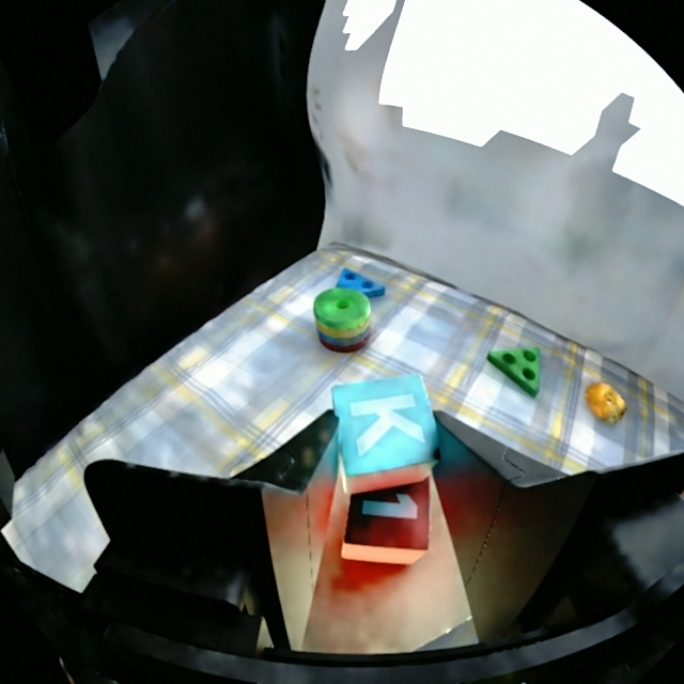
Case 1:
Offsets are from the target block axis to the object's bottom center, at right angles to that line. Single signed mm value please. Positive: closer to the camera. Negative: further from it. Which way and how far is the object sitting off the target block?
-19.3

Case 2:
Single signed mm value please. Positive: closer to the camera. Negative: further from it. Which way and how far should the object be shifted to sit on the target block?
19.3

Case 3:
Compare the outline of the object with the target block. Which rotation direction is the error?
Counterclockwise

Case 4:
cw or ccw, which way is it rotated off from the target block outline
ccw

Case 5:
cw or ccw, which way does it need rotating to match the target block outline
cw

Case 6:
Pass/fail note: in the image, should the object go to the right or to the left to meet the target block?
To the right

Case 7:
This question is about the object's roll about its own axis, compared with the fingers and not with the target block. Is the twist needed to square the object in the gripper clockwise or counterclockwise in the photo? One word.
clockwise

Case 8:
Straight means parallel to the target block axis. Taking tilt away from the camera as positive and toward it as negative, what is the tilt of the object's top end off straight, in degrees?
-11°

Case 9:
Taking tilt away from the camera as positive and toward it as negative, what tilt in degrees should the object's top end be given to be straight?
+11°

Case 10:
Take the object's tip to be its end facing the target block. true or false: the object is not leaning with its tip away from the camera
false
